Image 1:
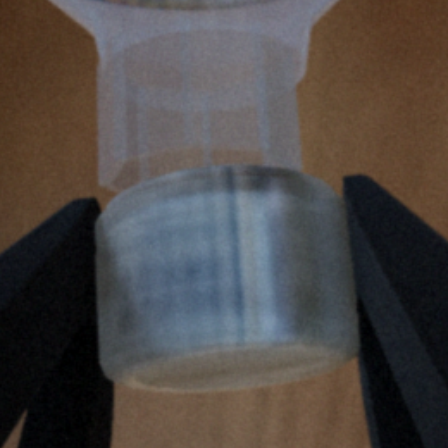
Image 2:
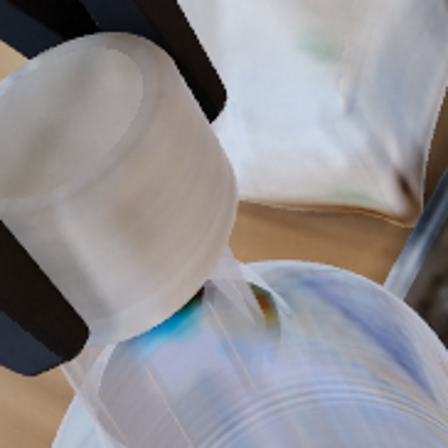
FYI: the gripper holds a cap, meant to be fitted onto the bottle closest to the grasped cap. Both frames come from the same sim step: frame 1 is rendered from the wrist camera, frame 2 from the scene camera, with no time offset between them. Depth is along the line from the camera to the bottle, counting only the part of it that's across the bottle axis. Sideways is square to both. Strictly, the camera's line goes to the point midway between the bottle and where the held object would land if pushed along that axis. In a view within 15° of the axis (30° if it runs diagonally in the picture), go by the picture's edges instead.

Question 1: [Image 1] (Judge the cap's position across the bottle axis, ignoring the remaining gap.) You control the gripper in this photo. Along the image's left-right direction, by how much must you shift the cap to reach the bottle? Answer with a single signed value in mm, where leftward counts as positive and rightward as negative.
+2.4 mm
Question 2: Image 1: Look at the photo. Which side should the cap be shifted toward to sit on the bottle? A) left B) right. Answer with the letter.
A
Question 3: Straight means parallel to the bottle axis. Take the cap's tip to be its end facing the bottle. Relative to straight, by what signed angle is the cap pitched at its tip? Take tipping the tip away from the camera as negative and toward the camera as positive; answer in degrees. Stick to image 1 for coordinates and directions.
-4°
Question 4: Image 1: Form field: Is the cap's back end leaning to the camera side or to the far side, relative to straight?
The back end leans 4° to the camera side.
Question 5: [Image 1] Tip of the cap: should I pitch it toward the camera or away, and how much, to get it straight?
Toward, 4°
